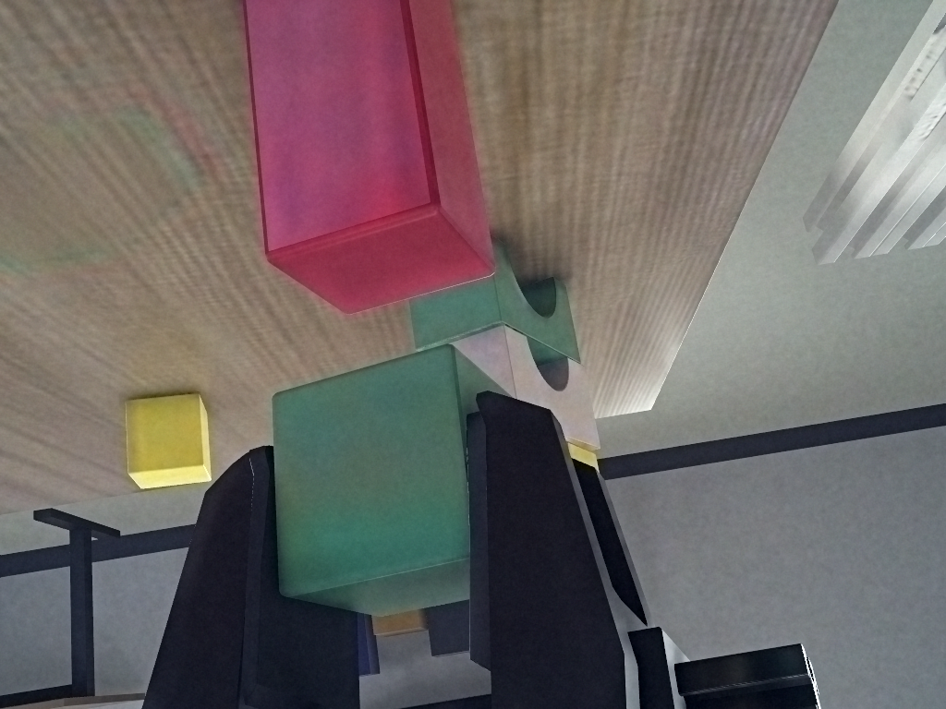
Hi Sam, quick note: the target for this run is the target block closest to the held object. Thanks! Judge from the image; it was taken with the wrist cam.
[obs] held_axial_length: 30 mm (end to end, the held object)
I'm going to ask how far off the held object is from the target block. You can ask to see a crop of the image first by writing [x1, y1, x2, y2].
[60, 80, 610, 630]
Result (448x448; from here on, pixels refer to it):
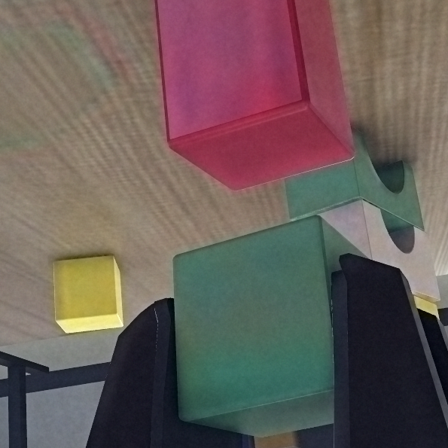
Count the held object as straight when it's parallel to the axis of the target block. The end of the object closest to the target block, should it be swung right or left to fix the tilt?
It should be swung left.
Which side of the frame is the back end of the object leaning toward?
Left
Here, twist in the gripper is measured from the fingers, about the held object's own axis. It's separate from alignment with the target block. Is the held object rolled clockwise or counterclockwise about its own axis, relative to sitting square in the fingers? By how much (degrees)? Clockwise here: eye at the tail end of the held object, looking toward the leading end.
0 degrees
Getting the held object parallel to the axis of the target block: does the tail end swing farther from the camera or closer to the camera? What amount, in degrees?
Farther, 5 degrees
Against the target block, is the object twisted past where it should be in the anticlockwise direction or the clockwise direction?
anticlockwise
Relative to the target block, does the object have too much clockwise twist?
No.
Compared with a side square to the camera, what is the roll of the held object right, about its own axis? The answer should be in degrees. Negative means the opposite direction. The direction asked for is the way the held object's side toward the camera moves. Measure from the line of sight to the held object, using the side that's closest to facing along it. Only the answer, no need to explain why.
-24
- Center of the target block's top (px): (267, 154)
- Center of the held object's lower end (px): (279, 258)
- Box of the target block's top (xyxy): [164, 105, 358, 194]
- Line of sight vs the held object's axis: 68 degrees
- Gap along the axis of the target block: 22 mm
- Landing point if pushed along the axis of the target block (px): (265, 154)
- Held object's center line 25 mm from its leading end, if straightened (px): (296, 390)
